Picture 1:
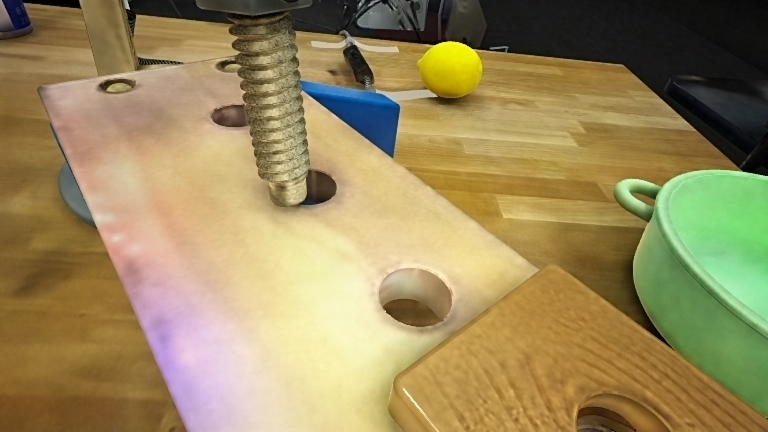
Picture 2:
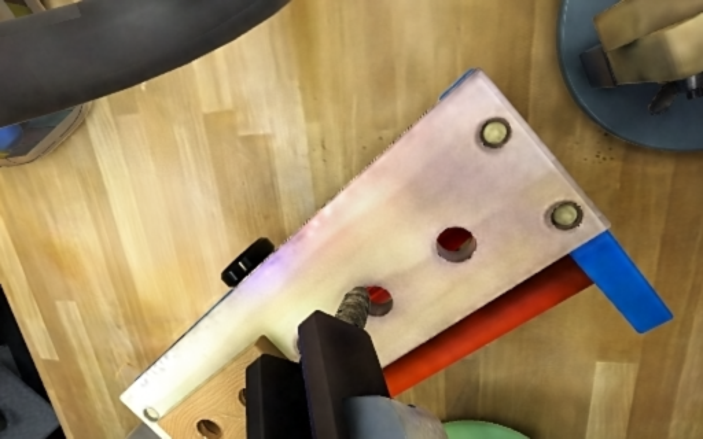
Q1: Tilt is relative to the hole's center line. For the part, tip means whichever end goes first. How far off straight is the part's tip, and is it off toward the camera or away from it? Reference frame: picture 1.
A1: 2.4°, toward the camera
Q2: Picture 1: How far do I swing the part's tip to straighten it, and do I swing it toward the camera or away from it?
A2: 2.4°, away from the camera
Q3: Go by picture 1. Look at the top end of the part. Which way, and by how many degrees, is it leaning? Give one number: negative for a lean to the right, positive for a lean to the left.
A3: +4.4°
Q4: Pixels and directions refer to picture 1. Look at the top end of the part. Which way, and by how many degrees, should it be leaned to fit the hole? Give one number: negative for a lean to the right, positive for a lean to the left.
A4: -4.4°
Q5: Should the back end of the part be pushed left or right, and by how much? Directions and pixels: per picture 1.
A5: Right, 4.4°
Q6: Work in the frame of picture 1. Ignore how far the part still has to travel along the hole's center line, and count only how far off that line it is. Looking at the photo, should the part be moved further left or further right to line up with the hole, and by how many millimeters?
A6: Further right, 4.5 mm
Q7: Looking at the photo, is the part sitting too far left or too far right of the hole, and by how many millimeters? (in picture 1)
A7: Too far left, 4.5 mm
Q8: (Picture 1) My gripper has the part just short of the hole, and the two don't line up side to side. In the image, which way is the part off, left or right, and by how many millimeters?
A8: Left, 4.5 mm
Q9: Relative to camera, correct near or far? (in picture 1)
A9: Far
